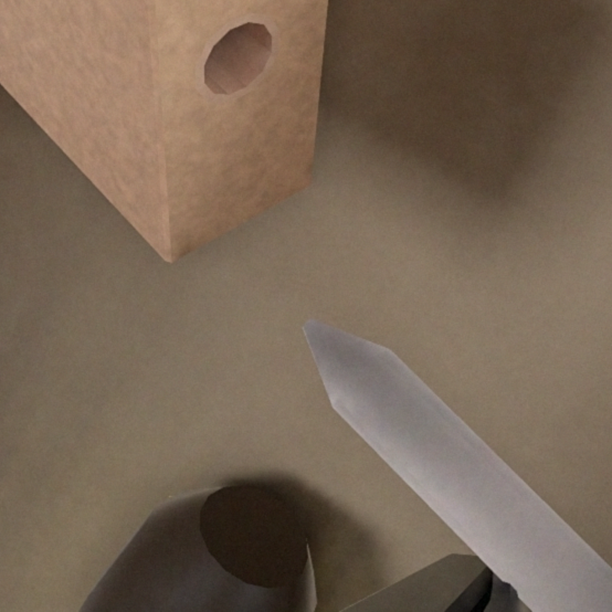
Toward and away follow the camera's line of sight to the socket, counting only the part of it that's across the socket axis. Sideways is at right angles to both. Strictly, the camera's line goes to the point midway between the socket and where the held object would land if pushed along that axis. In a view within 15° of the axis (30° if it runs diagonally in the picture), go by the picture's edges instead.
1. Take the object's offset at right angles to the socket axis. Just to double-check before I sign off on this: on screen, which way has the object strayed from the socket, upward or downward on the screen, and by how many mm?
Downward, 8.2 mm
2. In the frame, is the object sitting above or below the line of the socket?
Below
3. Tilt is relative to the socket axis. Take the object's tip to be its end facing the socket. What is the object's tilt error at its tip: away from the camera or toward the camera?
The tip is off by 14° toward the camera.
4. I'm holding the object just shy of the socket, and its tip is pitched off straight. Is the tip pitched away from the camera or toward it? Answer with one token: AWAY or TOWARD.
TOWARD
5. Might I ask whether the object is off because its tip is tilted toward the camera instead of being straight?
Yes
